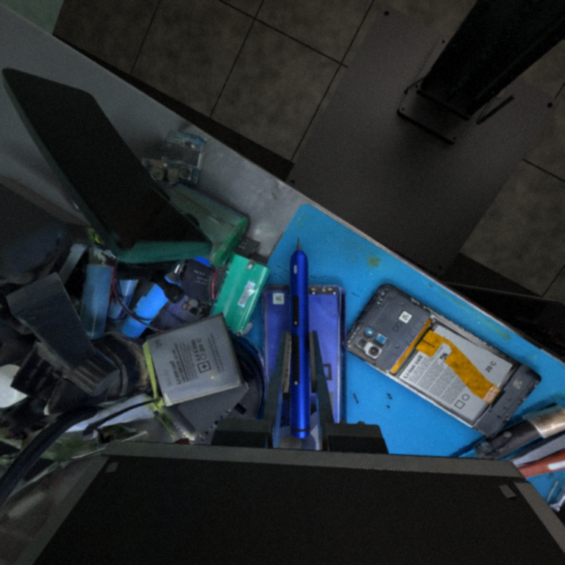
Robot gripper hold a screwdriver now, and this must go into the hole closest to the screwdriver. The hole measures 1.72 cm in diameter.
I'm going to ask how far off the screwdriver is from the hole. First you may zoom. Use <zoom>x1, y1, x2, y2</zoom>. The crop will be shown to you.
<zoom>220, 350, 330, 460</zoom>
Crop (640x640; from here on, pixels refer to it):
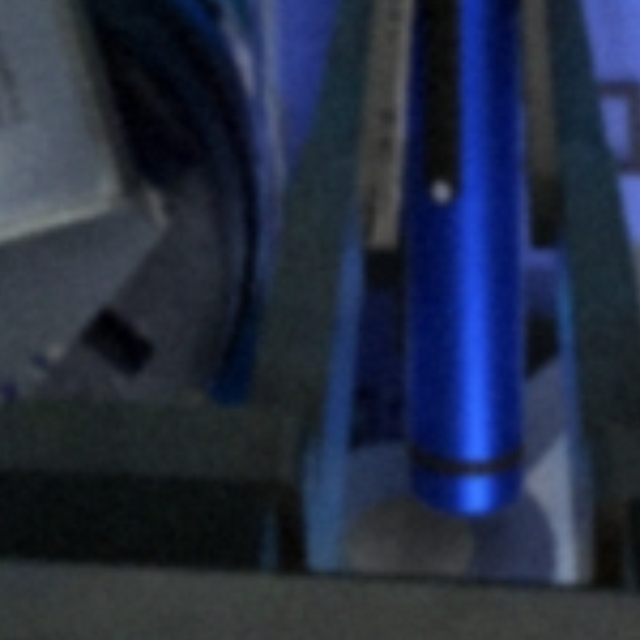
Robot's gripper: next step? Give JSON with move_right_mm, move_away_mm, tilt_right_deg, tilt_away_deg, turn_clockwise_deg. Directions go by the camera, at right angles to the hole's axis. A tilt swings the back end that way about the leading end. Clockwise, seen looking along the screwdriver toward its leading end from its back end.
{"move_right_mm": -7.8, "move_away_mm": -3.9, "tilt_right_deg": -1, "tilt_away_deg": -13, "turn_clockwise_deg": 0}
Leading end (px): (466, 493)
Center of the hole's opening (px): (410, 542)
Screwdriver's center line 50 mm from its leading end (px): (463, 117)
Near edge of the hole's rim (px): (409, 593)
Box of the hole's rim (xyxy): [347, 495, 473, 593]
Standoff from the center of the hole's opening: 4.2 mm
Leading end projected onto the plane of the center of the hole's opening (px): (466, 521)
